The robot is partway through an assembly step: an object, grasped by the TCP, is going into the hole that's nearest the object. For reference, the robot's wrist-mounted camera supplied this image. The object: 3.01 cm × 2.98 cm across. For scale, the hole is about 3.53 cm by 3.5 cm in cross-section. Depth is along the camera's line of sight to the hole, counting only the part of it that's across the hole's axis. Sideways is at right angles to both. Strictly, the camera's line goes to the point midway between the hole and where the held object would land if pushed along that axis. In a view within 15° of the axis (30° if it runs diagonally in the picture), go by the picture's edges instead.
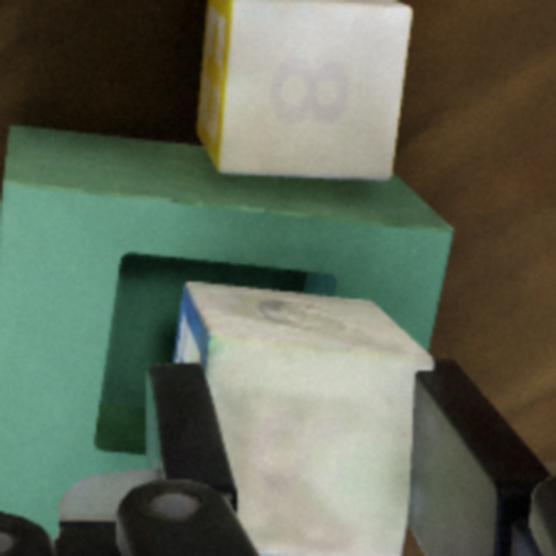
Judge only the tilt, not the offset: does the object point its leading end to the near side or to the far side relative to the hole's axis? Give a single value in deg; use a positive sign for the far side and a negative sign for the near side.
6.5
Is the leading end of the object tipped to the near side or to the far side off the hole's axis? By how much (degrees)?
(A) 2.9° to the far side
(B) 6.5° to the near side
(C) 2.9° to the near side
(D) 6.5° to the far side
D
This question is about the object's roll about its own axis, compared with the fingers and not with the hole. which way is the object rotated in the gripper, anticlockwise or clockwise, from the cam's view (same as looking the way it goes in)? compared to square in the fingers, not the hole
clockwise
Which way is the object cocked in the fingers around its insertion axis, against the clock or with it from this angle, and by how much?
With the clock, 7.3°
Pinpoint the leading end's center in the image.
[265, 382]
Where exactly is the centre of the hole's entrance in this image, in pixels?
[213, 363]
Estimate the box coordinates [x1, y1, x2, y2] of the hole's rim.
[93, 251, 338, 470]
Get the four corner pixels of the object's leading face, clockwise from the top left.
[182, 278], [375, 299], [347, 482], [158, 462]
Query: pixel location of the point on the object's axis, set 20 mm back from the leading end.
[289, 426]
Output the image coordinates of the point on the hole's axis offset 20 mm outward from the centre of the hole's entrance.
[231, 418]
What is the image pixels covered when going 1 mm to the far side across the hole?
5.6
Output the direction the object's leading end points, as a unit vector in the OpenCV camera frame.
[0.00, -0.15, 0.99]
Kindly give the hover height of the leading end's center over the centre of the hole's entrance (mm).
9.4
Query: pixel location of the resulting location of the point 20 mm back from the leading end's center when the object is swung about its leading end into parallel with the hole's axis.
[290, 441]
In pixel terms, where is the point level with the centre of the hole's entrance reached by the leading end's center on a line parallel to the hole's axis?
[255, 357]
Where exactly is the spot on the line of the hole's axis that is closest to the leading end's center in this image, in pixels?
[221, 388]
